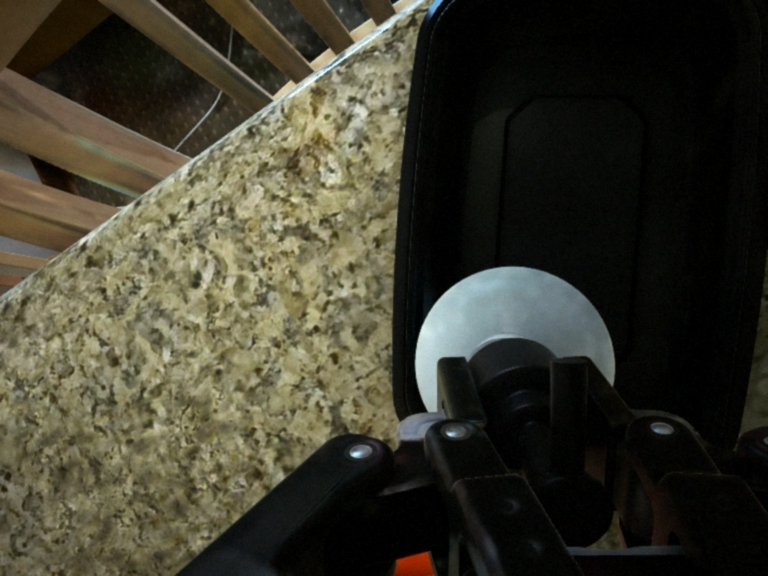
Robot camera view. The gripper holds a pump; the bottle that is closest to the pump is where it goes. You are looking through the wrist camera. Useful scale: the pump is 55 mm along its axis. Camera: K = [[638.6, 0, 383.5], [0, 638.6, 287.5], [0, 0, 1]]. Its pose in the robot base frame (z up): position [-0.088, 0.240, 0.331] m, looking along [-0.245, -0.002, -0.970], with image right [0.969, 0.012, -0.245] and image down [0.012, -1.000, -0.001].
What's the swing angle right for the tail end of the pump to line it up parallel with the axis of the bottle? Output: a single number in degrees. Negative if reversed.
-14
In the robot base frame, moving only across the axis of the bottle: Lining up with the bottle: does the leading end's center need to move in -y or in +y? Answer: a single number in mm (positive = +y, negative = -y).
0
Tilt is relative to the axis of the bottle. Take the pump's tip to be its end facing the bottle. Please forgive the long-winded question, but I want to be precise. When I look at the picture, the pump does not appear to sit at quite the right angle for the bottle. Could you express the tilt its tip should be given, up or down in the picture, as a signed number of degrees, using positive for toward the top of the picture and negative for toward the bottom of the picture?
-17°
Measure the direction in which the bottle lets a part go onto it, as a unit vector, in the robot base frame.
[0.00, 0.00, -1.00]
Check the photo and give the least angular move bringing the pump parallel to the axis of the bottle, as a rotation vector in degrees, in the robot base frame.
[-17, -14, 0]
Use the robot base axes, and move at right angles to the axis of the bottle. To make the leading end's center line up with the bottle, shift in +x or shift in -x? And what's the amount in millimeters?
-x, 3 mm
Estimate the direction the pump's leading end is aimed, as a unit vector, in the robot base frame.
[-0.24, 0.28, -0.93]
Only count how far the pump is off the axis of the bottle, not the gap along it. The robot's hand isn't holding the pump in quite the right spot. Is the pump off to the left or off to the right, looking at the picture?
It's off to the right.
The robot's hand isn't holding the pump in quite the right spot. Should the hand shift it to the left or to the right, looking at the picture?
It should shift it to the left.
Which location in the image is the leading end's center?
(512, 385)
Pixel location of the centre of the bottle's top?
(504, 380)
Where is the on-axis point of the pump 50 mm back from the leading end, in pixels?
(563, 500)
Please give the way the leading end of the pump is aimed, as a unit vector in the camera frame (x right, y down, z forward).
[0.00, -0.28, 0.96]
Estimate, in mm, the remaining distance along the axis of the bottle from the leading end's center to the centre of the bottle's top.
Unclear when looking along the axis: probably 0 to 18 mm. A look from the side would settle it.
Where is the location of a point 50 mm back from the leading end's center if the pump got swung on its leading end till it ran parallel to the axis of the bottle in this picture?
(498, 425)
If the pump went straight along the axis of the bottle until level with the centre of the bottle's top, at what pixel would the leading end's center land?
(514, 379)
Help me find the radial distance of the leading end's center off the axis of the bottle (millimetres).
3 mm
